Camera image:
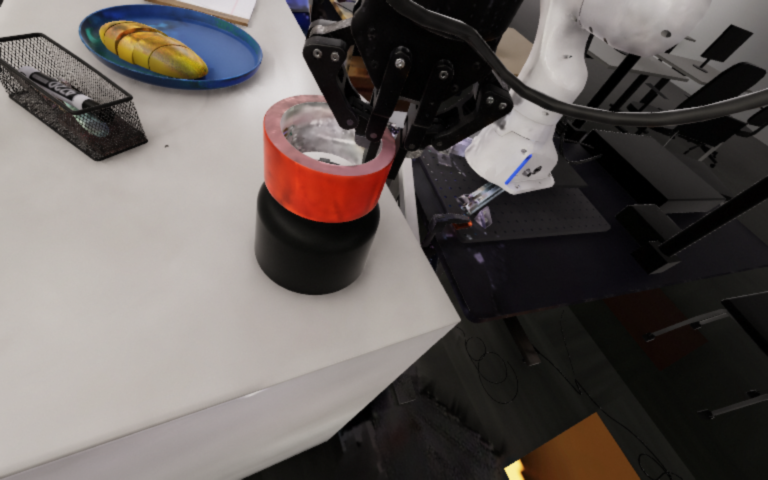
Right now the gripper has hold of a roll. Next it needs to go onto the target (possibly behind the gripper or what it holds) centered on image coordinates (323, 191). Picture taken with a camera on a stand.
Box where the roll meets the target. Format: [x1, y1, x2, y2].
[220, 90, 380, 250]
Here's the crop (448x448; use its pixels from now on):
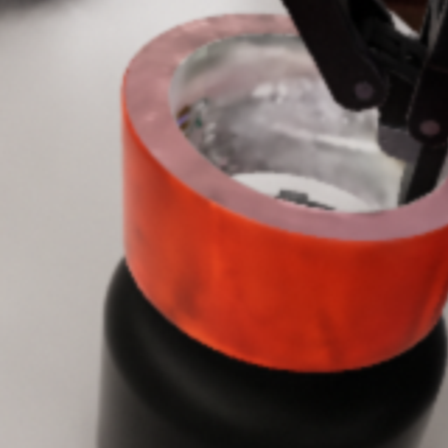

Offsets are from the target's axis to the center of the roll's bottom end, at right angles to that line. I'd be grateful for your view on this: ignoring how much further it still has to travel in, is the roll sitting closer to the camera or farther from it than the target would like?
closer

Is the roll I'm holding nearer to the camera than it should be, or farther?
It's nearer than it should be.

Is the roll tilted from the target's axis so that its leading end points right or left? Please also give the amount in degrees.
0°
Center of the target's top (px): (289, 284)
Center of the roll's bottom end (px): (293, 251)
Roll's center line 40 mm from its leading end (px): (312, 143)
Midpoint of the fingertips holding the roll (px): (442, 218)
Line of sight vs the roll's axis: 49°
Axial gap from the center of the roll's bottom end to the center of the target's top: 23.2 mm
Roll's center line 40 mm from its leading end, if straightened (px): (313, 144)
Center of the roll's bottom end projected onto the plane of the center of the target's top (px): (283, 304)
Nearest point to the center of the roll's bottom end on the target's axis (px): (299, 231)
